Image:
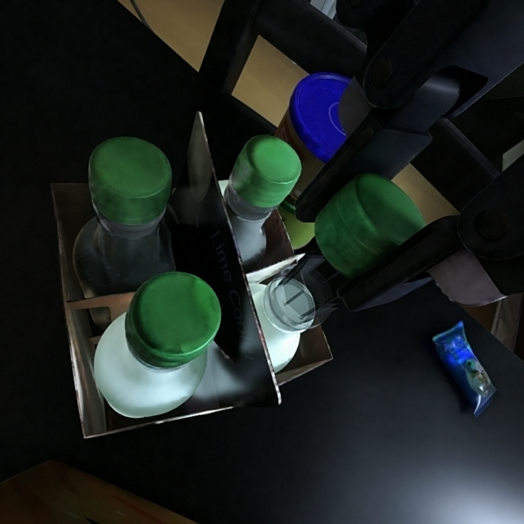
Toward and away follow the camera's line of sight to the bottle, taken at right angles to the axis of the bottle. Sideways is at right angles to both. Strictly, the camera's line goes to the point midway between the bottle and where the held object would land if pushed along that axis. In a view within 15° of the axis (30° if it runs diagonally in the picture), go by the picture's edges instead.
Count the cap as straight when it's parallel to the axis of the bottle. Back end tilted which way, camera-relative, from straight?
Away from the camera.

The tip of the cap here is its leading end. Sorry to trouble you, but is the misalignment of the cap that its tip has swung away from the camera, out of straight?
No

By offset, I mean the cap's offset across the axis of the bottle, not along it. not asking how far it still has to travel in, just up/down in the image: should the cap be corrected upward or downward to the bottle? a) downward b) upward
a

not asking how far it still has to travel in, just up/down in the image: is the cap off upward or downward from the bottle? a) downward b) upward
b

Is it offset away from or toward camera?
Toward

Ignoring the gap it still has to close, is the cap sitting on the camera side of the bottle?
Yes

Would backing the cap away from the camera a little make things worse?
No

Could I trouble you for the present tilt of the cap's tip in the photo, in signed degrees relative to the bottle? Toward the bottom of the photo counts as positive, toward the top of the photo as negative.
+2°

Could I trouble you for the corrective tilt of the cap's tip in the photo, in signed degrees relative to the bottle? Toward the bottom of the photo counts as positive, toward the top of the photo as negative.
-2°

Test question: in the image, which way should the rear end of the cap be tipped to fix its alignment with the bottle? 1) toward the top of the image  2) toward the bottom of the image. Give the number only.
2
